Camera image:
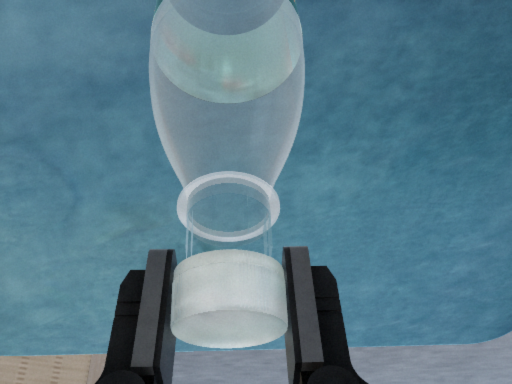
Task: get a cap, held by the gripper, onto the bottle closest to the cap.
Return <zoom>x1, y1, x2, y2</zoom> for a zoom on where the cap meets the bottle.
<zoom>130, 180, 310, 360</zoom>
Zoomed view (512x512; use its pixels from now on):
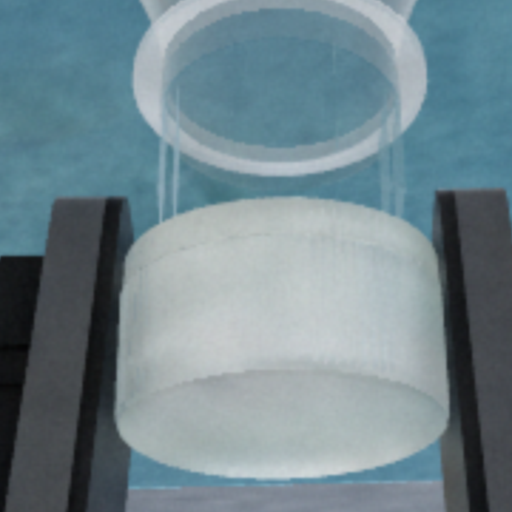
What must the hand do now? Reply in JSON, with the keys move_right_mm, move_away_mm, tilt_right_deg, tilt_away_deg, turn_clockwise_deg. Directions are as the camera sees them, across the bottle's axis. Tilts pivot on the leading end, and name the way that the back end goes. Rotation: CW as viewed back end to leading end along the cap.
{"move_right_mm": 0.0, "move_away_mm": -1.8, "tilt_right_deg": 0, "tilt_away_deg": -10, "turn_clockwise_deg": 0}
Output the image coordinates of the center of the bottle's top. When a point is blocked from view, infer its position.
[281, 217]
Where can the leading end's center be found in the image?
[281, 265]
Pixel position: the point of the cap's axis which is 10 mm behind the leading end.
[282, 363]
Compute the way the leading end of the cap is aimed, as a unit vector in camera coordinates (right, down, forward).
[-0.03, -0.84, 0.53]
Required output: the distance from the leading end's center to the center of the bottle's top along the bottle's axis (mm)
4.5
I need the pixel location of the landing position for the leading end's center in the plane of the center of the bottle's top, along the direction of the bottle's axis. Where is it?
[281, 228]
